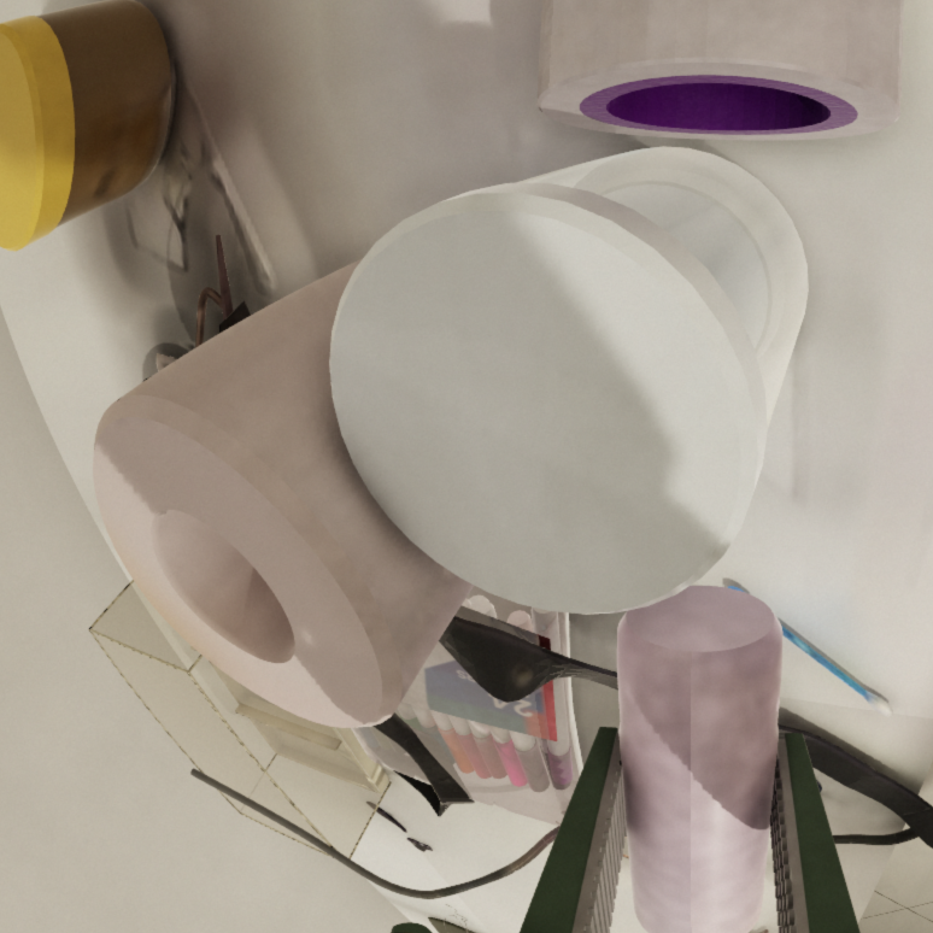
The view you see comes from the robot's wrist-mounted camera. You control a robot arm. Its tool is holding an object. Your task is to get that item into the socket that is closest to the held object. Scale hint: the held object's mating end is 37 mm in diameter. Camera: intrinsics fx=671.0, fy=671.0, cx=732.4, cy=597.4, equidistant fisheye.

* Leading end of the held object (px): (700, 615)
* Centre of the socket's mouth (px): (718, 110)
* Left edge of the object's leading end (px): (621, 613)
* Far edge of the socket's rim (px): (717, 130)
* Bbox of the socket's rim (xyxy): [606, 83, 830, 130]
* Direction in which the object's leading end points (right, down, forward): [0.04, -0.91, -0.42]
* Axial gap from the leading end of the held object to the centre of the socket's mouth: 101.1 mm
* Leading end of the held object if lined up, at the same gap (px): (704, 624)
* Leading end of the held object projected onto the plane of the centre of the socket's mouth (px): (713, 114)
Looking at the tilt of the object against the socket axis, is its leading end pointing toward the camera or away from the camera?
Away
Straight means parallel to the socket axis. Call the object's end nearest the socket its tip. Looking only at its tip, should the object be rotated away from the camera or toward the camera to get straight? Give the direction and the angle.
Toward the camera, 4°
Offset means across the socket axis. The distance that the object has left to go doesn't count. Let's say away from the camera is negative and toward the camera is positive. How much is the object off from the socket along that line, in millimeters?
-4.1 mm
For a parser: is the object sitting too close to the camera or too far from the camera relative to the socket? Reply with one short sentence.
It is too far from the camera.
